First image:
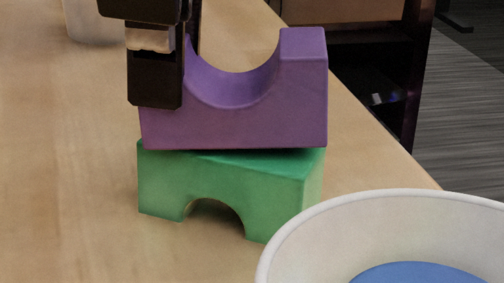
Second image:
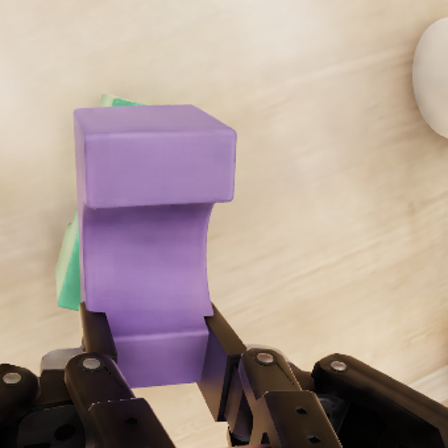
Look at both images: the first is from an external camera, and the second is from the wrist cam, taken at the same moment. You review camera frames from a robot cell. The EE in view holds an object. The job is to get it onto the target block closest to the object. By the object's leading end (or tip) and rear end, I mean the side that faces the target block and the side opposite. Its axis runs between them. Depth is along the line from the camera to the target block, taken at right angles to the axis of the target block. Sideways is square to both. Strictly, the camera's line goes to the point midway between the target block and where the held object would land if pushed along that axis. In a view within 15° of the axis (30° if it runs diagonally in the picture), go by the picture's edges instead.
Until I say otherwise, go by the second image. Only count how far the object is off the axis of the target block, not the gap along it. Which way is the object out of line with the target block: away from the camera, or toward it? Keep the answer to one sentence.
It is out of line toward the camera.
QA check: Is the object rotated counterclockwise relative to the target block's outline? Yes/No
Yes
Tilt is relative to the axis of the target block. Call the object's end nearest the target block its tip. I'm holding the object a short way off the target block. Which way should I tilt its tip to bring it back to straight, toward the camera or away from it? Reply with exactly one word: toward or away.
away
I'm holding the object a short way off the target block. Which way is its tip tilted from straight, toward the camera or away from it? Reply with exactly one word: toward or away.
toward
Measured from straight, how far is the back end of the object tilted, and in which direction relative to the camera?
5°, away from the camera
